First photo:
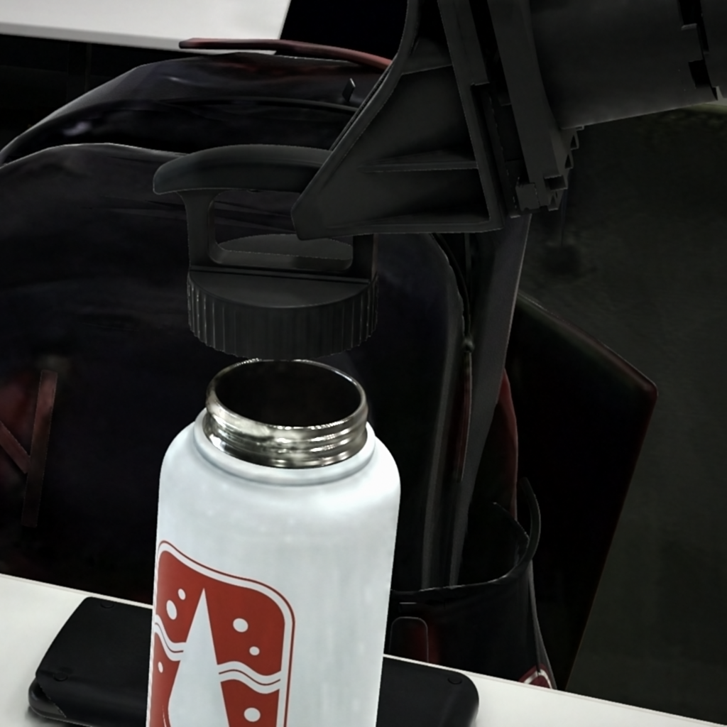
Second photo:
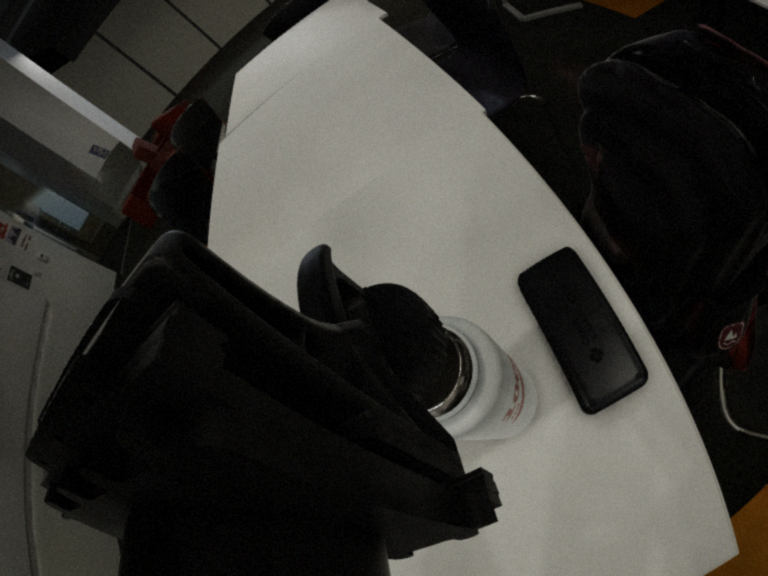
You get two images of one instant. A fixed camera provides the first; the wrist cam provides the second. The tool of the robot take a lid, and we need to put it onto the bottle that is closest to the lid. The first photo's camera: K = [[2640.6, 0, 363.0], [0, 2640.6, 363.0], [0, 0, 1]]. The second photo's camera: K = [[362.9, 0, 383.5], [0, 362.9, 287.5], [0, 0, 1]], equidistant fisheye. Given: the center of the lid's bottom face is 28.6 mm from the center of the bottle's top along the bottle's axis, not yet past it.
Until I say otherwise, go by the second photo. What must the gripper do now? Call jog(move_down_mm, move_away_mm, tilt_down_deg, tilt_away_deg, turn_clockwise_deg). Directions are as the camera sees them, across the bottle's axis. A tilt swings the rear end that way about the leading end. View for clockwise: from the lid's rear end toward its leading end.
jog(1.1, -4.0, 4, -3, 0)
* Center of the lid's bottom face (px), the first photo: [283, 322]
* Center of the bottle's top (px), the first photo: [288, 391]
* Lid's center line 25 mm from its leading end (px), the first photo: [282, 259]
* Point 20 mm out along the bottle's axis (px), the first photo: [292, 343]
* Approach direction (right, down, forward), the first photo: [-0.09, 0.89, 0.45]
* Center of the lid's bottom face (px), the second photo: [391, 353]
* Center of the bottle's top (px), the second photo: [417, 367]
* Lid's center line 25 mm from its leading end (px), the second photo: [366, 339]
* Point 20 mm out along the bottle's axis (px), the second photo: [402, 361]
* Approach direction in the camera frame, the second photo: [0.51, 0.37, 0.78]
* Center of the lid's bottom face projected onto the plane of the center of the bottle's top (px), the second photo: [413, 363]
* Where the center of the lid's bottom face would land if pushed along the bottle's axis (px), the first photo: [277, 391]
